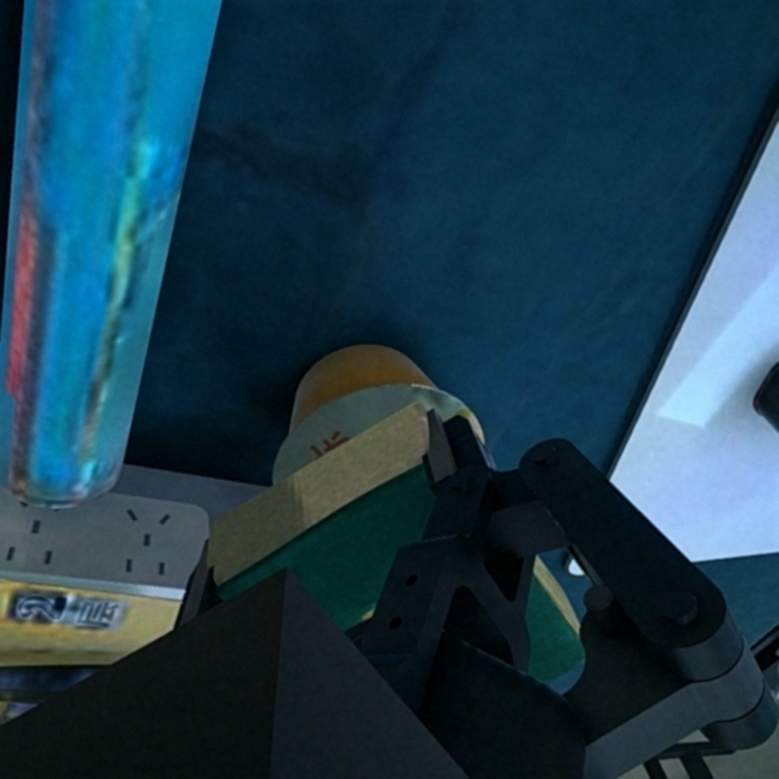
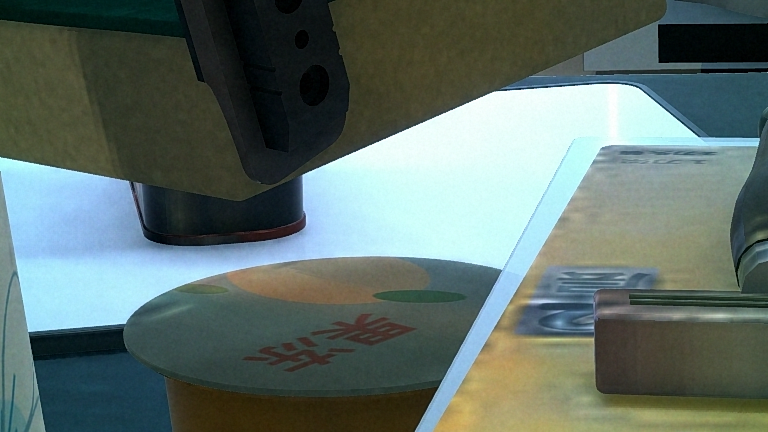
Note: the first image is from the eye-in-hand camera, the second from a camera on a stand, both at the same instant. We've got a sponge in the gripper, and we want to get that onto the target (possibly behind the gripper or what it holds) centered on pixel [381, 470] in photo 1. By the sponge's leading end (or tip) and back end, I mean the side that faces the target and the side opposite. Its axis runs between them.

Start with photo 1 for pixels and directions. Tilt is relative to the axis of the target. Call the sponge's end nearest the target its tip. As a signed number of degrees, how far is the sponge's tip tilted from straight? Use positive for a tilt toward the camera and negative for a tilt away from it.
-6°
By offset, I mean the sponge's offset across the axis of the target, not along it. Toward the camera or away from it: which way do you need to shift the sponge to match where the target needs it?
Away
